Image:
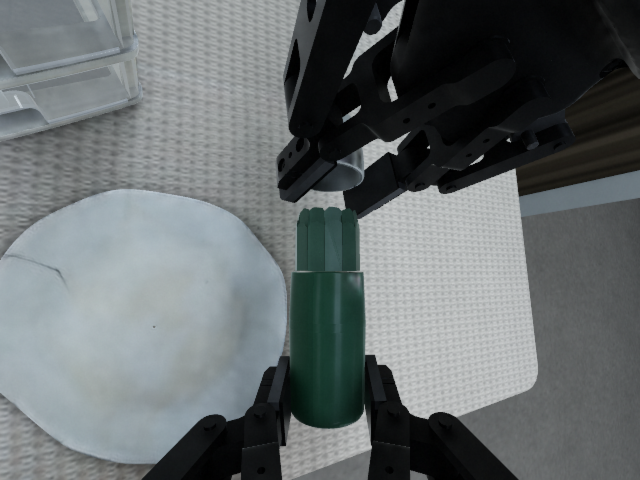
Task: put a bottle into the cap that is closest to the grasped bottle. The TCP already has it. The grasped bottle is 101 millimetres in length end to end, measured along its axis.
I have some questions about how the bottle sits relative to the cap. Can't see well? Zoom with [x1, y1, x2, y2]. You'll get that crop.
[150, 110, 520, 480]
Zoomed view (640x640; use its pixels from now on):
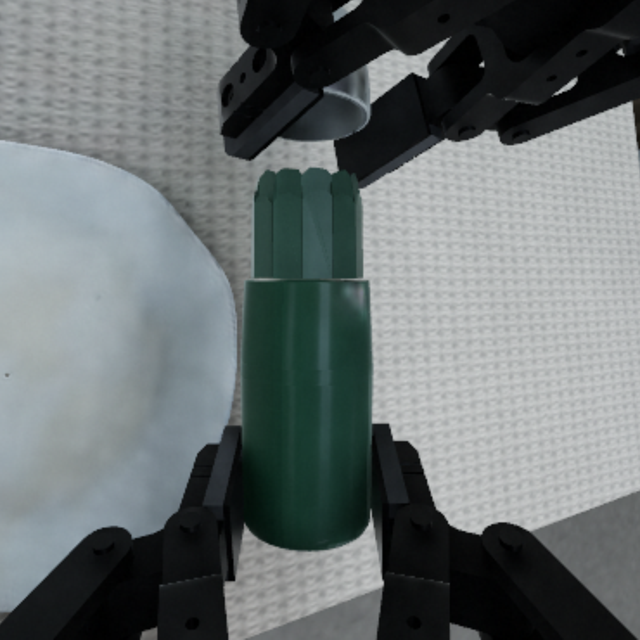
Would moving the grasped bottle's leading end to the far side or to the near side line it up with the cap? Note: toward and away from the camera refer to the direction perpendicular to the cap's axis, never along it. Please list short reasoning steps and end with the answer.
Leading end at (306, 175), cap at (308, 118)
Gap along the axis ≈ 19.4 mm
Pushed straight in, it lands at (307, 115)
Its miss has a component of 2.8 px to the near side
Scale that way ≈ 1.39 px/mm
Offset = 2.8 / 1.39 = 2.0 mm
=> Far side
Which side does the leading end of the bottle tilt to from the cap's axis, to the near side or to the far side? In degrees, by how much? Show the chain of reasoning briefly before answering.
If it were straight, the bottle would be seen about 71° from end-on
It's seen about 80° from end-on
Its back end leans 80 - 71 = 9° to the far side, so its leading end points to the near side
=> 9 degrees to the near side
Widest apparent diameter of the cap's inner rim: 111 px
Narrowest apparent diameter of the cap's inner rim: 47 px
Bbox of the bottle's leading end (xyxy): [257, 166, 356, 182]
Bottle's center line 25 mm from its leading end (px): (306, 258)
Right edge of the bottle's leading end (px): (357, 175)
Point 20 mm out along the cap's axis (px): (307, 179)
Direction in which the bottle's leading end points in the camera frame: [0.00, -1.00, 0.08]
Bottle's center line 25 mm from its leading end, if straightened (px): (305, 256)
